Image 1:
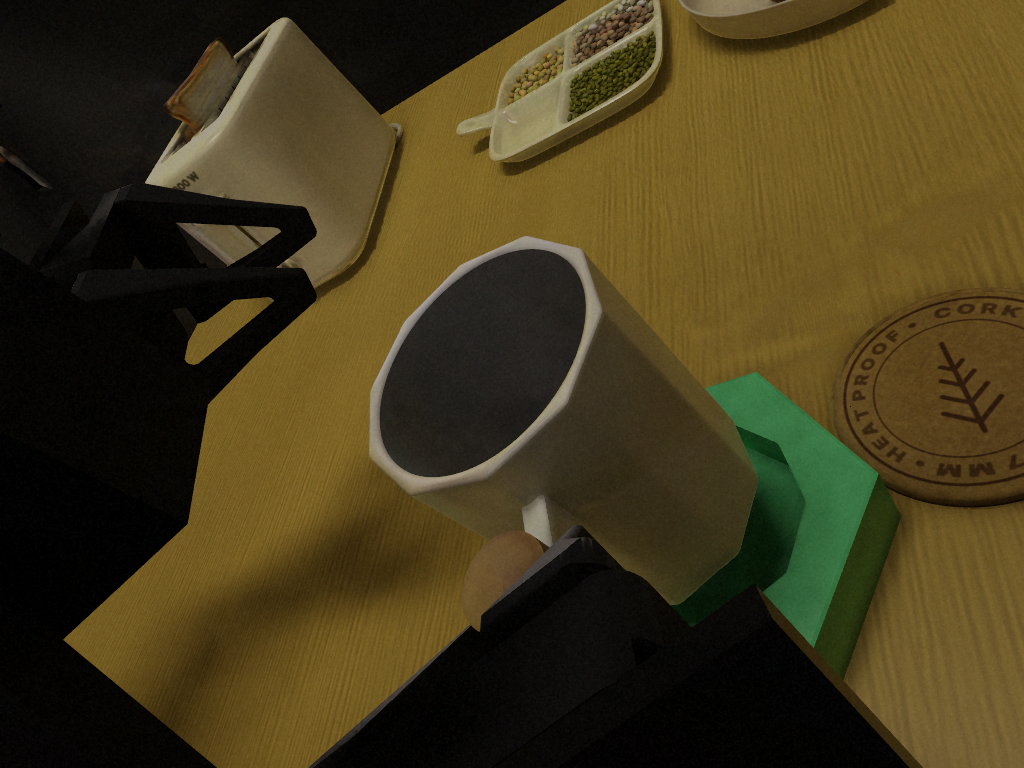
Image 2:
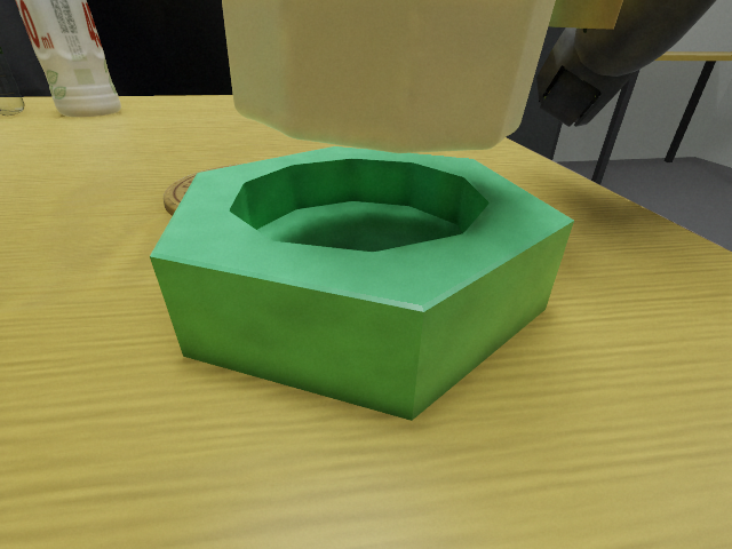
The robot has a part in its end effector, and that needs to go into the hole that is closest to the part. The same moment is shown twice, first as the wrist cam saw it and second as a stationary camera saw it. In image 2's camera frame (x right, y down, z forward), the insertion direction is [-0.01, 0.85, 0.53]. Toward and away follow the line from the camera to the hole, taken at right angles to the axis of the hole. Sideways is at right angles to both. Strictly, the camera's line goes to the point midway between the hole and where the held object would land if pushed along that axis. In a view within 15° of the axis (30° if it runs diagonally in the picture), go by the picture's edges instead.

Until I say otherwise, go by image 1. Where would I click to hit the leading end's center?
(650, 500)
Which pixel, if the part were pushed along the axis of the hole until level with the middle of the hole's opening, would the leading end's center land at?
(678, 529)
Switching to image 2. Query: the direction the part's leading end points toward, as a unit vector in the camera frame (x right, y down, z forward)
[-0.08, 0.83, 0.55]
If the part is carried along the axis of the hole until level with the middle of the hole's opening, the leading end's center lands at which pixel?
(375, 196)
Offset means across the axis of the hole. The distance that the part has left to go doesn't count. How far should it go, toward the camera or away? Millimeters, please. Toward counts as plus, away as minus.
-3.8 mm
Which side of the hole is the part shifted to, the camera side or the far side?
The camera side, 3.8 mm.
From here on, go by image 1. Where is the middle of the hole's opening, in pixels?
(689, 516)
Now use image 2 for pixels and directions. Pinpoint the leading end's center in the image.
(377, 117)
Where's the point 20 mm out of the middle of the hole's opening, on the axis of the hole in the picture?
(359, 133)
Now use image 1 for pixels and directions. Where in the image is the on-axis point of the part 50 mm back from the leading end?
(577, 441)
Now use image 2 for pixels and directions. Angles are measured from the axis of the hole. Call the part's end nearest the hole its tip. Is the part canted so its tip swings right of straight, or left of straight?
Left
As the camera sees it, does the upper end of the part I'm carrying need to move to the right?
No
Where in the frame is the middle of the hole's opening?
(359, 192)
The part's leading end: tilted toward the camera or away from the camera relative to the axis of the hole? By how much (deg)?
Away, 1 degree
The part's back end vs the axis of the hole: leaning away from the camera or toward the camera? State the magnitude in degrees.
Toward, 1 degree
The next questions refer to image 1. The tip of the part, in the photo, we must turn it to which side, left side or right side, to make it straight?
left
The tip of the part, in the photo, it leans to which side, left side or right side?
right
